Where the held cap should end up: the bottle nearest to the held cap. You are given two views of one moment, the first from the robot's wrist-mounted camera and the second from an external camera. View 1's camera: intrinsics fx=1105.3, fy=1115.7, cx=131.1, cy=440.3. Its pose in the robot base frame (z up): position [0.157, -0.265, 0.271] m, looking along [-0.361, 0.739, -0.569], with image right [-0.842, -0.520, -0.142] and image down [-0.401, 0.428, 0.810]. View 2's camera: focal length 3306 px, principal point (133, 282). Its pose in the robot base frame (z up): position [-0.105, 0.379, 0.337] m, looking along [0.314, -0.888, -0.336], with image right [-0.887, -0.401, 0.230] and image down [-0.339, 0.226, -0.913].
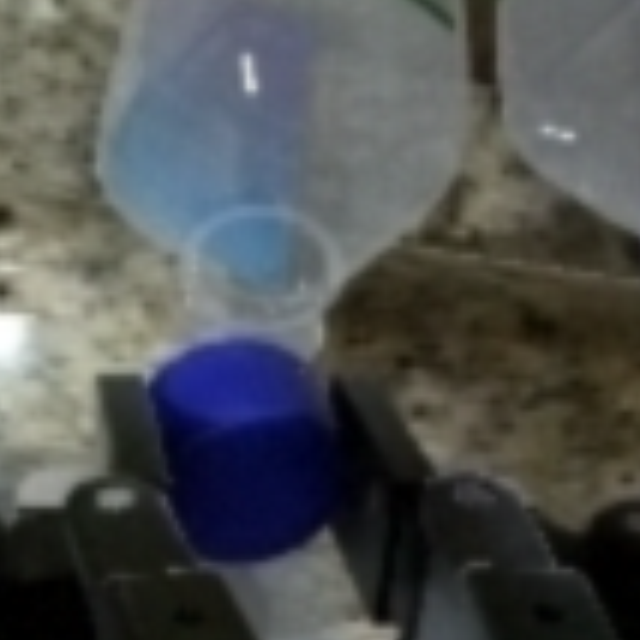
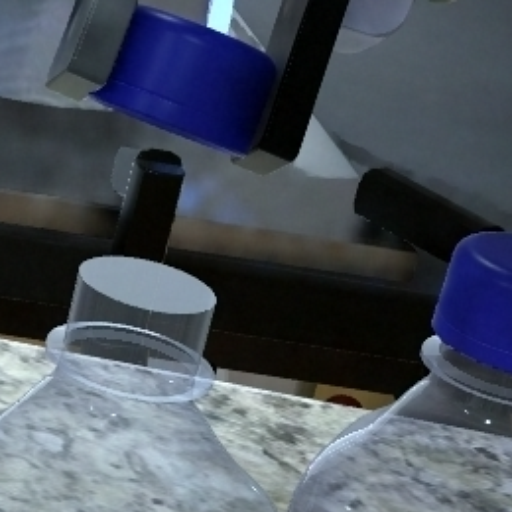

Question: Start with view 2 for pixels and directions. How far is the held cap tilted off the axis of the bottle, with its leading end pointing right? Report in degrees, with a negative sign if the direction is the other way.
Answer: -7
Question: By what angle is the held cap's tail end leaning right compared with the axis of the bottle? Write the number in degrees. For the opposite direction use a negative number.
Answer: 7
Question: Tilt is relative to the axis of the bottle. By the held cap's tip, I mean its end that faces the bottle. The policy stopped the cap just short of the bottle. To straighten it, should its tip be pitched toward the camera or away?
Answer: Its tip should be pitched away from the camera.
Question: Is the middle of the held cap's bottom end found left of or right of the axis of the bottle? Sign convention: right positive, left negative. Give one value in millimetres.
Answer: -4
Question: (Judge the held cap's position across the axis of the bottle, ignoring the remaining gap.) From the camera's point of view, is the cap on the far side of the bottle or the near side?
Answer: The far side
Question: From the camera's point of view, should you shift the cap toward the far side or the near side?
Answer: The near side
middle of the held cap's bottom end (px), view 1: (230, 421)
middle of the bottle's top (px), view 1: (252, 332)
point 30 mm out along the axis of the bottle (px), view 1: (237, 474)
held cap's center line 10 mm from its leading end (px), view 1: (238, 461)
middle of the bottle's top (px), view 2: (147, 284)
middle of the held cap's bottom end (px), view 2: (164, 126)
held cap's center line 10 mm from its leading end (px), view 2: (184, 74)
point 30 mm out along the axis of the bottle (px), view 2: (187, 126)
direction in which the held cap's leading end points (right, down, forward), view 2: [-0.36, 0.93, 0.01]
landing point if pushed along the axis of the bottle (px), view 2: (129, 263)
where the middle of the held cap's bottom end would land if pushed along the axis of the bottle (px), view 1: (244, 296)
